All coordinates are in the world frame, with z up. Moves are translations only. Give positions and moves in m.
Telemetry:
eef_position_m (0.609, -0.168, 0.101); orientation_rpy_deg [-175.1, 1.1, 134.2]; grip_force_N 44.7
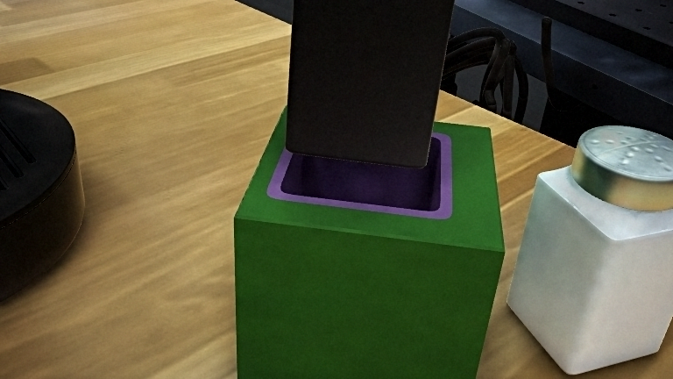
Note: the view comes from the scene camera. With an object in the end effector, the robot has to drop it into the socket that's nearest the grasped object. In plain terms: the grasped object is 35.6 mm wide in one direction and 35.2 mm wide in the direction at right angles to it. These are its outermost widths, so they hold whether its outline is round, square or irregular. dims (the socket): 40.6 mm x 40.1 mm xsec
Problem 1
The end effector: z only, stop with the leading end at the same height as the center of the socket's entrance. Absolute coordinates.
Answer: (0.609, -0.168, 0.093)
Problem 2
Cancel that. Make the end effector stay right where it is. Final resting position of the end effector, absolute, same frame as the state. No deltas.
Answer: (0.609, -0.168, 0.101)
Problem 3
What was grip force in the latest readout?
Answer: 44.7 N
